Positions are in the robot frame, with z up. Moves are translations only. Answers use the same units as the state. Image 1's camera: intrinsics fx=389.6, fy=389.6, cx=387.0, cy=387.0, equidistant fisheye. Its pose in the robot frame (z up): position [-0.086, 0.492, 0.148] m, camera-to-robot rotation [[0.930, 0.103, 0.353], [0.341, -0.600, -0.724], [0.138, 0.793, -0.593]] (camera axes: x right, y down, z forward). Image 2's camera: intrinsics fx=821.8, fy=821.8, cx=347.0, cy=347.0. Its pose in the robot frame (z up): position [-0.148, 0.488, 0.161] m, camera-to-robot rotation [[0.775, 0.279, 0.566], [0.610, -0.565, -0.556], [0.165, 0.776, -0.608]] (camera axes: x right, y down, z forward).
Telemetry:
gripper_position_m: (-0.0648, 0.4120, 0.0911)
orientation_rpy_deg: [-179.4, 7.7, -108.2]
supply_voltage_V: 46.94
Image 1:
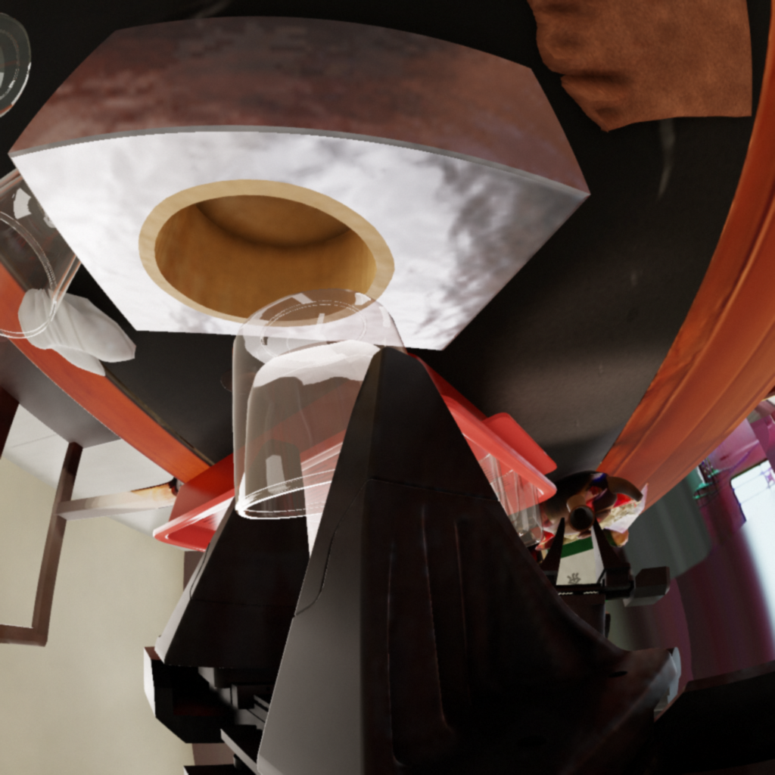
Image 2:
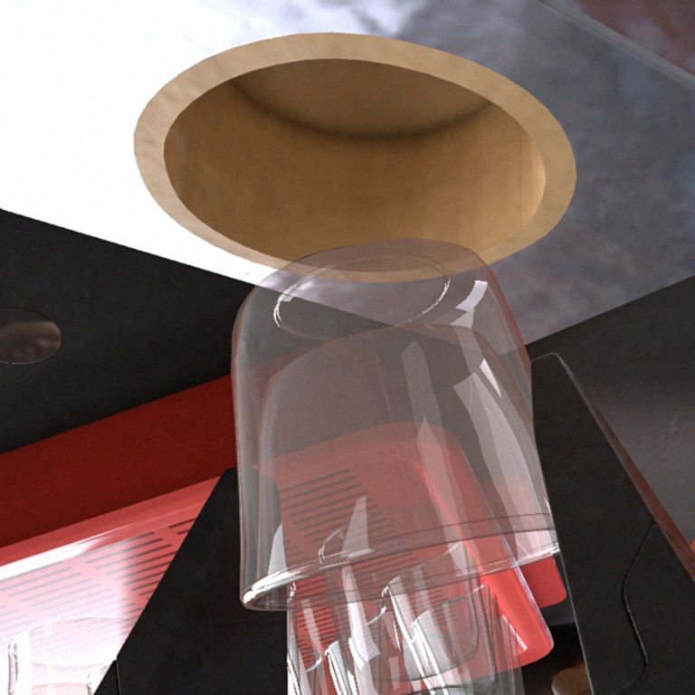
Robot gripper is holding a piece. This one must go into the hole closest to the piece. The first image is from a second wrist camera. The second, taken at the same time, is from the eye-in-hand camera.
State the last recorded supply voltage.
46.94 V
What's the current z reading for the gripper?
0.0911 m
